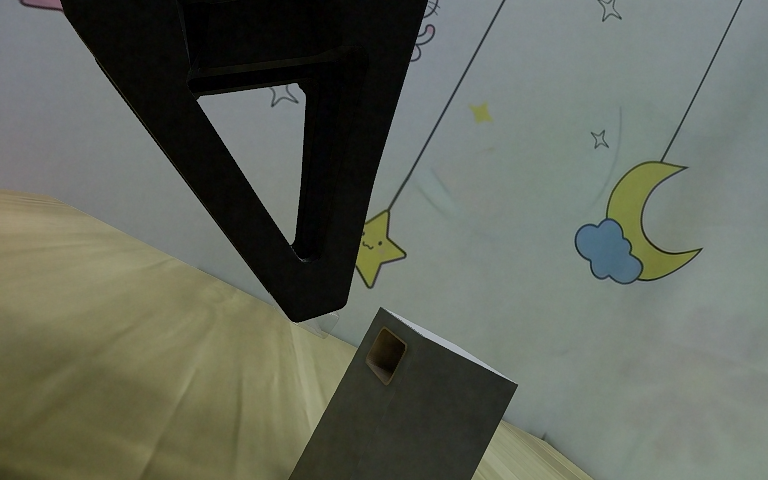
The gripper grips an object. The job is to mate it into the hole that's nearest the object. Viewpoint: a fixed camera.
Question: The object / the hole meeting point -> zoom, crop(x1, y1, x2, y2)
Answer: crop(270, 270, 420, 420)
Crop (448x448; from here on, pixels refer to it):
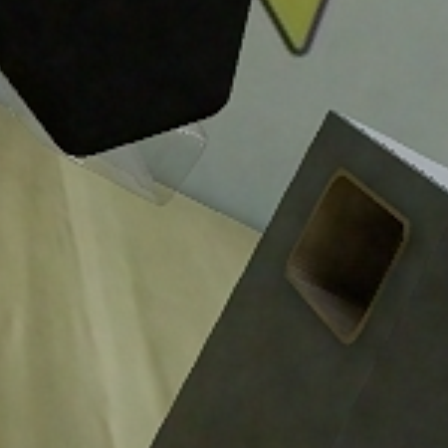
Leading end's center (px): (166, 139)
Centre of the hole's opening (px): (343, 250)
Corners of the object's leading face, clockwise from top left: (168, 72), (213, 141), (162, 214), (124, 137)
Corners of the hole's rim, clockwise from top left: (338, 170), (409, 228), (350, 342), (286, 269)
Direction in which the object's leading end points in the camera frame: [0.75, 0.51, 0.42]
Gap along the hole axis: 21 mm
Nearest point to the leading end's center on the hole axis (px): (154, 159)
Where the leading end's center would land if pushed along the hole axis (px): (354, 231)
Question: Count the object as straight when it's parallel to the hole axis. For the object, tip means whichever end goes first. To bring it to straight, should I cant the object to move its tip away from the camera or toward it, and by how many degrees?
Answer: Tip toward the camera, 7.3°
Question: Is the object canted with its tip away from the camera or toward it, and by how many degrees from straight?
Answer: Tip away from the camera, 7.3°
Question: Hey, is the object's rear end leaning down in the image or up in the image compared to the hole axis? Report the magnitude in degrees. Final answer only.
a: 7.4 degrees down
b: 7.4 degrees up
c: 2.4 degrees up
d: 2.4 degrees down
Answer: c
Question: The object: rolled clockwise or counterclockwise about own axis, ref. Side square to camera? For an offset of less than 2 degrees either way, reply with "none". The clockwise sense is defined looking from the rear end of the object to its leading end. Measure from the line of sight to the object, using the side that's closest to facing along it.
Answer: Clockwise
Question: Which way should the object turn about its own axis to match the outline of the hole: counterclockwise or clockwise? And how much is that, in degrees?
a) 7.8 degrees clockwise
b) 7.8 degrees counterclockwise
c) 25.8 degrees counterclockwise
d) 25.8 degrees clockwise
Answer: b
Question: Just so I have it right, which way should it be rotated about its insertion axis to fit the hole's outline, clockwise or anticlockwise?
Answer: Anticlockwise
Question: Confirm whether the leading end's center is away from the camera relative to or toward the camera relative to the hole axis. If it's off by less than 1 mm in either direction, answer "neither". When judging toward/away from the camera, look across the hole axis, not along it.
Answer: neither
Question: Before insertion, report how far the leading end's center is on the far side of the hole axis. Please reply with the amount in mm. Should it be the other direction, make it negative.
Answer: 0
